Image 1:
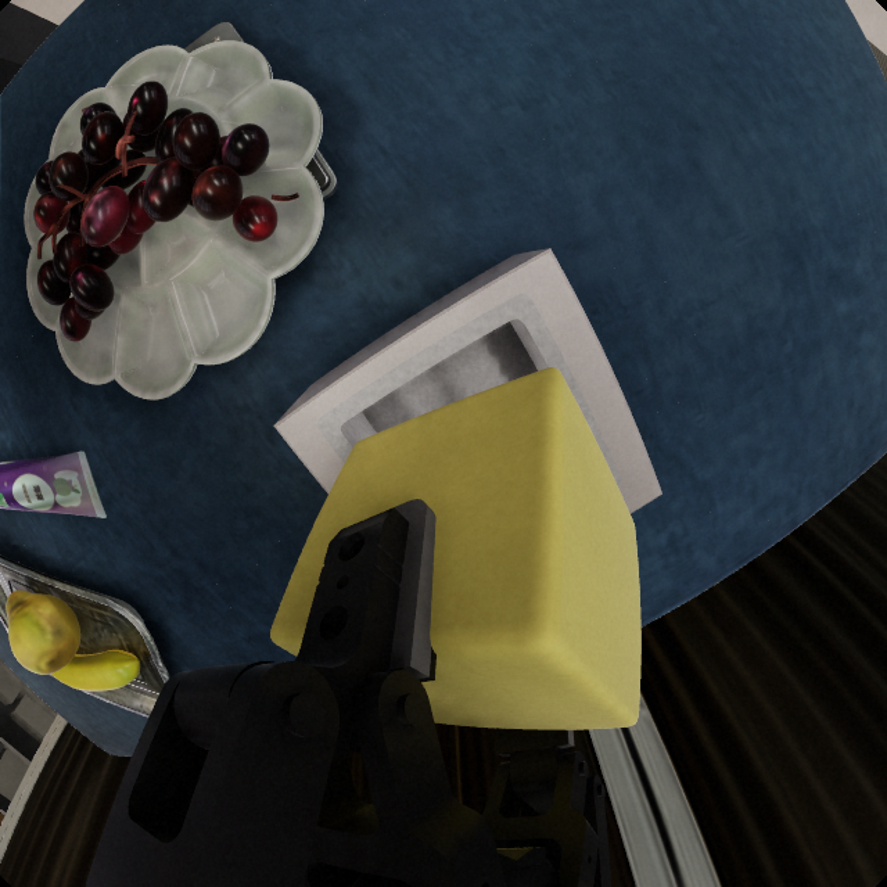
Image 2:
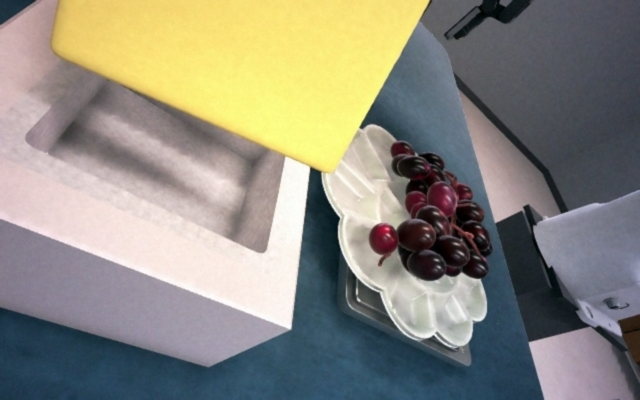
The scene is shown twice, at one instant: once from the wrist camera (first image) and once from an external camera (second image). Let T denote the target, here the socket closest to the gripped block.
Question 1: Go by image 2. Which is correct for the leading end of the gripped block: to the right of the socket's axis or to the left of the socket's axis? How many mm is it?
1.5 mm left
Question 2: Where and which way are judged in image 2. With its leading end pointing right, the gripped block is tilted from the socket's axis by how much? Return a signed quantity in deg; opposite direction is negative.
13
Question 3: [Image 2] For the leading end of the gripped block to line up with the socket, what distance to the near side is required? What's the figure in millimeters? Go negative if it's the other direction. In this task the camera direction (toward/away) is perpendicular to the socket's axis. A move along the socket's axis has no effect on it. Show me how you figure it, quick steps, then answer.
Image 2: leading end at (218, 93), socket at (197, 130)
Image 1: leading end at (500, 483), socket at (480, 456)
Let g be the gap along the axis, d the offset away from image 2's camera, and s the offset to the right in image 2
s ≈ -1.5 mm
In image 2 it looks 13.7 mm out along the axis: 0.74 g + 0.68 d = 13.7
In image 1 it looks 3.6 mm across the axis (right is positive): -0.99 d - 0.13 s = 3.6
Solving: g = 21.7 mm, d = -3.4 mm
Answer: -3.4
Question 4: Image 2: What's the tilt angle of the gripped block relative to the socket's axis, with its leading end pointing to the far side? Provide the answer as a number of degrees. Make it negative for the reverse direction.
-23
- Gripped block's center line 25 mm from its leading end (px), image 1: (489, 548)
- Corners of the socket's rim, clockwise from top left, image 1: (336, 427), (519, 313), (606, 481), (448, 568)
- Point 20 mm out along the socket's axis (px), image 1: (488, 481)
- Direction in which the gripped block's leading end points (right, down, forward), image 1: [0.21, -0.68, 0.70]
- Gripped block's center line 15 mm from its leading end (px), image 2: (236, 49)
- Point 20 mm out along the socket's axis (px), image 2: (223, 95)
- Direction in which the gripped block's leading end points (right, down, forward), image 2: [-0.47, 0.81, 0.35]
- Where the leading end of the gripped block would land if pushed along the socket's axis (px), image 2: (189, 133)
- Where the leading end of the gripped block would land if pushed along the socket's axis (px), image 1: (490, 456)
